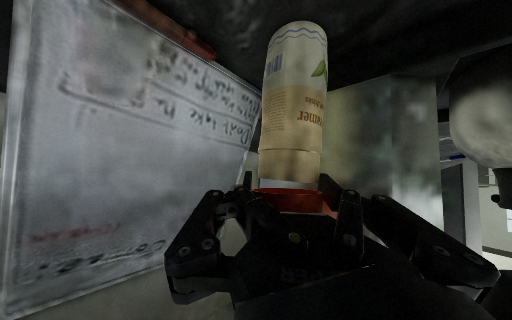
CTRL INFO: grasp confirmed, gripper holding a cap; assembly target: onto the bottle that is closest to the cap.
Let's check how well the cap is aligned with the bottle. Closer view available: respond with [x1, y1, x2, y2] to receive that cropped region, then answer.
[220, 120, 340, 240]
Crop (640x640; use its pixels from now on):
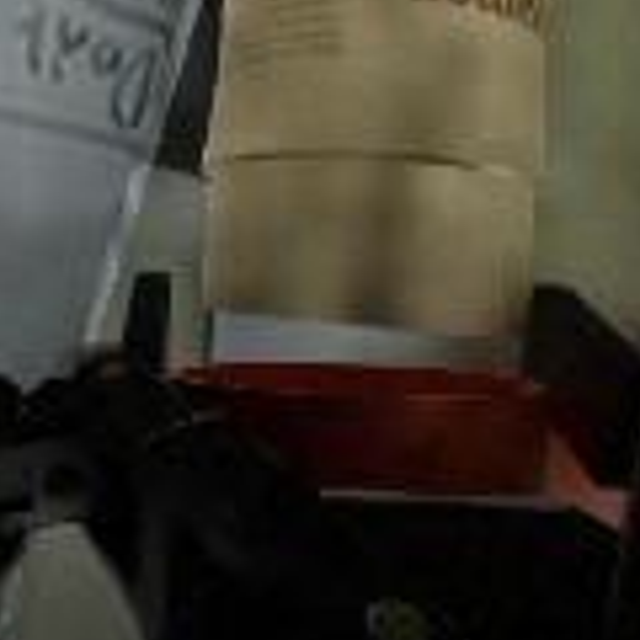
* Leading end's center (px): [349, 375]
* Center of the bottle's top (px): [354, 321]
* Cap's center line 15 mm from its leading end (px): [348, 451]
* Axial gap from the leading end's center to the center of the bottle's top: 10.6 mm
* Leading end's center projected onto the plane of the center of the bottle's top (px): [352, 322]
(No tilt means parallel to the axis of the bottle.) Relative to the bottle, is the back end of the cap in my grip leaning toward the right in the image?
Yes
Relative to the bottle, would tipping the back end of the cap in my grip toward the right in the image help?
No
